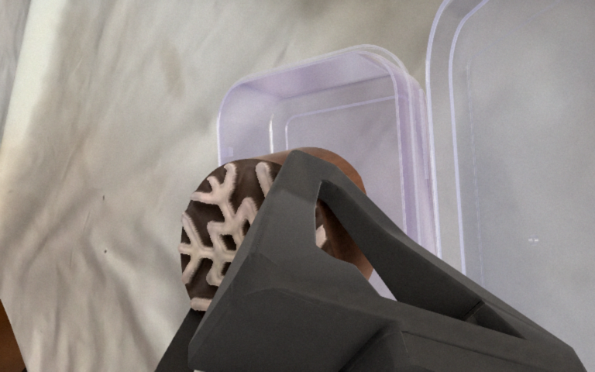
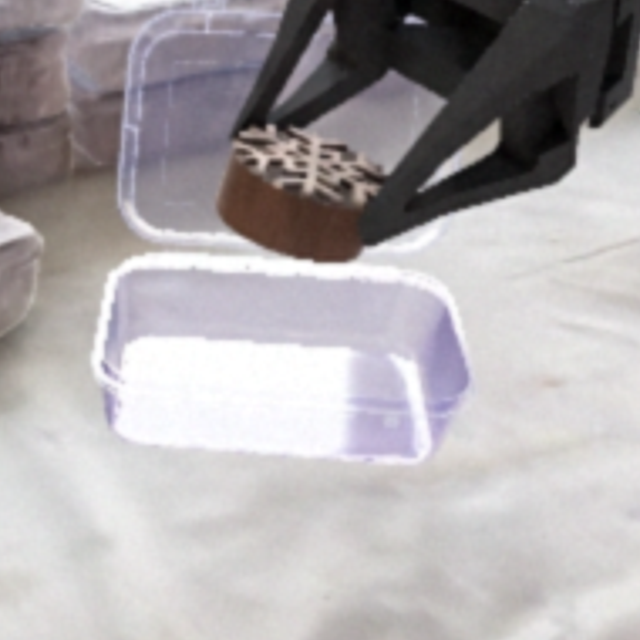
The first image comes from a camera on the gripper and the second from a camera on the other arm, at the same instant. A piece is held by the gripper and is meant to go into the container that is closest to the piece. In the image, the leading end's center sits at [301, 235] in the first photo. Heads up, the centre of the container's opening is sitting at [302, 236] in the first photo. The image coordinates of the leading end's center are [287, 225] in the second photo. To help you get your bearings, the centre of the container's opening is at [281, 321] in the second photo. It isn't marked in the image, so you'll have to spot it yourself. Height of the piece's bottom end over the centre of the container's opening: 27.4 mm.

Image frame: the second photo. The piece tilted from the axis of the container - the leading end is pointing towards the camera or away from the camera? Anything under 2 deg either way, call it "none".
Towards
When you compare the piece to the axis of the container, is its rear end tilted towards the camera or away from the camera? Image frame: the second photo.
Away
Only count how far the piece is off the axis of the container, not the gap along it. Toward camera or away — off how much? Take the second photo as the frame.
20.6 mm away from the camera.
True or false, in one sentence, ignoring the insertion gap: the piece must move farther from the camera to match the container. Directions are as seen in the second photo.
False, it must not move farther from the camera.
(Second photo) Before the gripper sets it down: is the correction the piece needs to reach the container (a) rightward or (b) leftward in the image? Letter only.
a
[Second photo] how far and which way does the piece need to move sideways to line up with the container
4.3 mm right
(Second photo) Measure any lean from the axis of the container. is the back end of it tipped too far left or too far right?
right
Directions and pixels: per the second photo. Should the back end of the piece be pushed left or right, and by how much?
Left, 8°
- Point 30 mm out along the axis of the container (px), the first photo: [248, 242]
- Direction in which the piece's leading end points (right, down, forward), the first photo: [0.57, -0.15, 0.81]
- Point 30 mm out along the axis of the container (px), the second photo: [295, 246]
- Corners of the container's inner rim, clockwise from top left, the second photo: [120, 253], [441, 273], [477, 404], [98, 376]
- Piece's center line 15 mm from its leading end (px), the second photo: [300, 185]
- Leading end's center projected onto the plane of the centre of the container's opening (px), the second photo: [275, 291]
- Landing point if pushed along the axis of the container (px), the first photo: [347, 230]
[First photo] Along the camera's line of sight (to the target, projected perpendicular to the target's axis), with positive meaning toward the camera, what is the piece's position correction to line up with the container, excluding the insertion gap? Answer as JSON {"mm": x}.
{"mm": -21.1}
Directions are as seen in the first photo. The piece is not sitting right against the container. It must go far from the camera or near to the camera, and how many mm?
Far from the camera, by 21.1 mm.
